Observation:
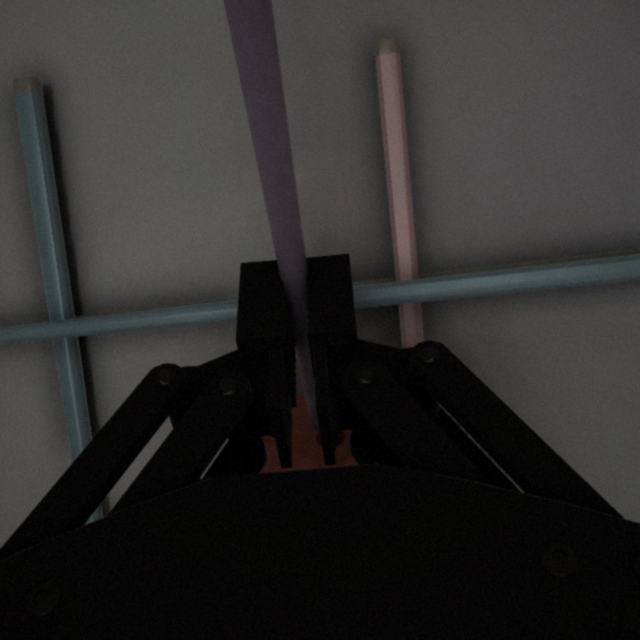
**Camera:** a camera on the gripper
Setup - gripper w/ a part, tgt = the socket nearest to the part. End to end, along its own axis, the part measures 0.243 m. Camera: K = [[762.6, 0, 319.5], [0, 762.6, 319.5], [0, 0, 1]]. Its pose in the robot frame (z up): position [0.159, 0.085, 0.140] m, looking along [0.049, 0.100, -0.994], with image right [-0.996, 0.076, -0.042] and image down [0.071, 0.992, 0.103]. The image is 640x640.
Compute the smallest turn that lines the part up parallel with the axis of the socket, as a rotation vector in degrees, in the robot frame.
[12, 1, 1]
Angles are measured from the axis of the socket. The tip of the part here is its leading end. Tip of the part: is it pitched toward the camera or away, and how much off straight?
Away, 12°
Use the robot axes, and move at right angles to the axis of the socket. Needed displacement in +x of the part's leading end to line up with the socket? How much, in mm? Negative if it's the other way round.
-2
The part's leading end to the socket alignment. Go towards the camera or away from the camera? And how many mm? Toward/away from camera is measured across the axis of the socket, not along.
Towards, 2 mm
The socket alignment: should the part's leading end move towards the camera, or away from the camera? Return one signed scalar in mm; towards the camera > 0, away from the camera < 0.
2
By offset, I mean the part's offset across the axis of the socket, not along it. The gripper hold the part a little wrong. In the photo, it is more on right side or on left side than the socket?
Left side
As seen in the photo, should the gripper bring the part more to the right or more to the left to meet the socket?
It should bring it more to the right.
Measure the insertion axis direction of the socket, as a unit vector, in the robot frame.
[-0.02, 0.85, -0.53]
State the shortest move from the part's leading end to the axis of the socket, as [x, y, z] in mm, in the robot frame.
[-2.3, 0.9, 1.5]
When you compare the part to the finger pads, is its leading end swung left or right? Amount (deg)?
0 degrees
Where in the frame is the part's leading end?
[319, 427]
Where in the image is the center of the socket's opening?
[330, 436]
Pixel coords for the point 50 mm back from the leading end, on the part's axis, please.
[293, 273]
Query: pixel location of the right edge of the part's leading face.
[327, 425]
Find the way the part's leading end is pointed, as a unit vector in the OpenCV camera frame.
[0.09, 0.64, 0.76]
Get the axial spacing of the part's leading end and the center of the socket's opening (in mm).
2 mm
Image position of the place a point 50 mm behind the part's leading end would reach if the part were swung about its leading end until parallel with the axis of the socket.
[290, 235]
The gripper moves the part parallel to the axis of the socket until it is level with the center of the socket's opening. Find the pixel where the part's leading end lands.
[320, 431]
